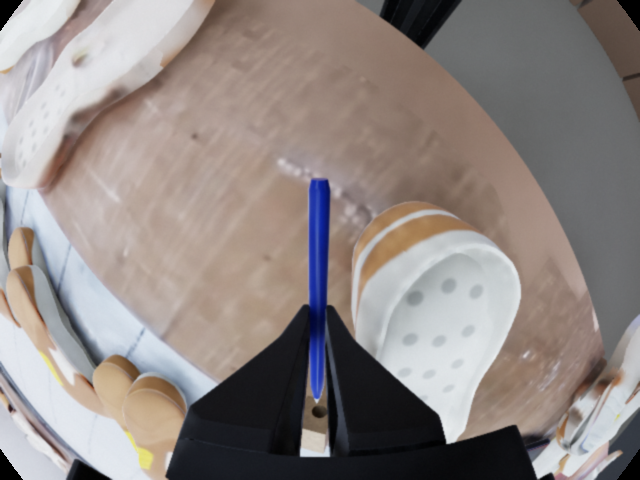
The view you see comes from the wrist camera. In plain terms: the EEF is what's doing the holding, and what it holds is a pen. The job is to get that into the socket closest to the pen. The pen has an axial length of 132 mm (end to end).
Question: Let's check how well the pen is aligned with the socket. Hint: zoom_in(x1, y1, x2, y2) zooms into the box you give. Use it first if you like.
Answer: zoom_in(260, 350, 360, 450)
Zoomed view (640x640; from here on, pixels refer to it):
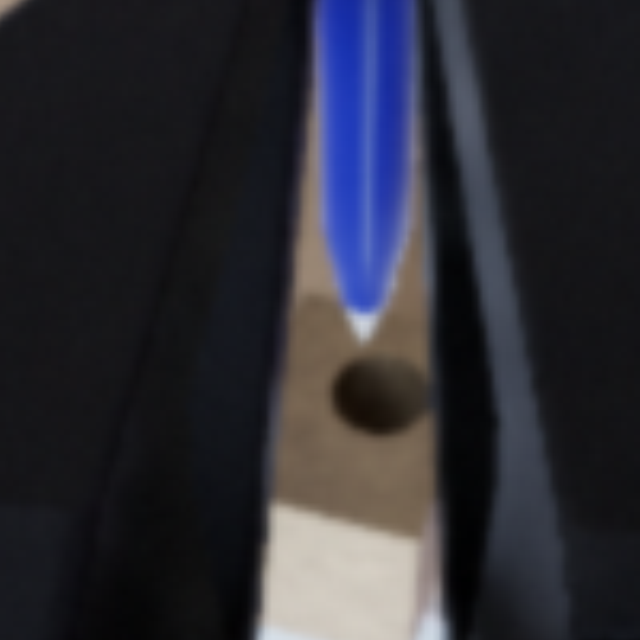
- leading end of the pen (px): [364, 336]
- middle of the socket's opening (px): [380, 394]
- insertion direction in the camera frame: [-0.02, 0.91, 0.41]
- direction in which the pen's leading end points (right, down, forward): [-0.01, 0.92, 0.39]
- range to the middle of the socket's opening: 18.1 cm
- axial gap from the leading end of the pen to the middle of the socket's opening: 9.6 mm
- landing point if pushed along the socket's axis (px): [363, 381]
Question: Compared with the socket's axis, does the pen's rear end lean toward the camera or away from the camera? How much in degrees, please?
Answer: 1.1° away
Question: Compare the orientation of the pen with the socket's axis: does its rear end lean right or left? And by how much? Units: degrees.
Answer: 0.3° left
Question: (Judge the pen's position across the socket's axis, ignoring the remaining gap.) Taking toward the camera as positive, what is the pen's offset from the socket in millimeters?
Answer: -1.5 mm
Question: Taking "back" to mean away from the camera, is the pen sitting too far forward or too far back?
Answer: too far back
